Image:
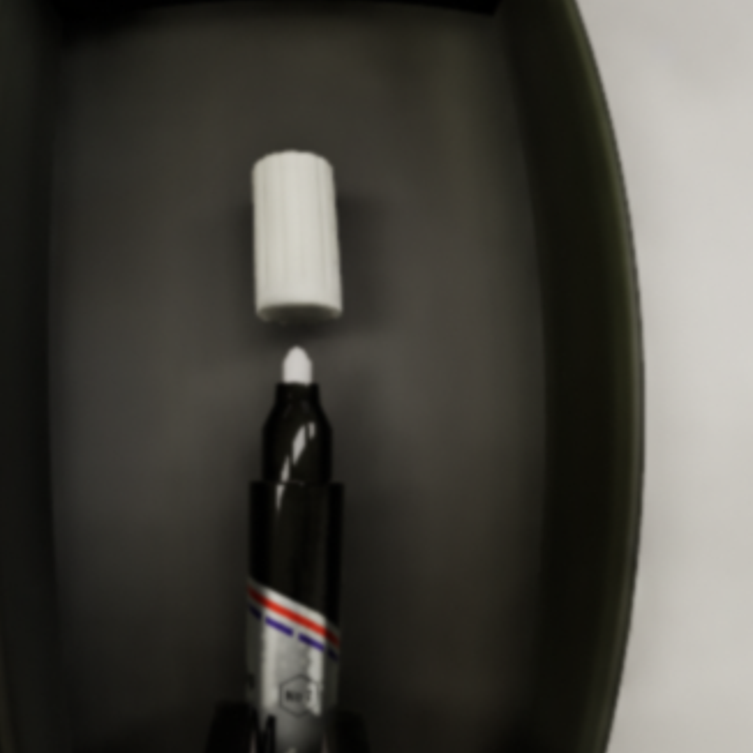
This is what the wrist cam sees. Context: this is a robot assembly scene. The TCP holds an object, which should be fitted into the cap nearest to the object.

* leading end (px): (297,347)
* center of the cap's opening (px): (299,315)
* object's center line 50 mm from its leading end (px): (292,659)

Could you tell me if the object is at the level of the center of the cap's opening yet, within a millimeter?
no
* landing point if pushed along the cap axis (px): (295,309)

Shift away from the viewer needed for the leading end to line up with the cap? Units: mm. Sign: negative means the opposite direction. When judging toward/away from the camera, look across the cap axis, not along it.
4

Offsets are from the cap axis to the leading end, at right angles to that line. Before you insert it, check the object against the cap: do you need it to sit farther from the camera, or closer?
Farther

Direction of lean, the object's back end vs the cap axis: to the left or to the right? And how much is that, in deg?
left, 1.1 deg
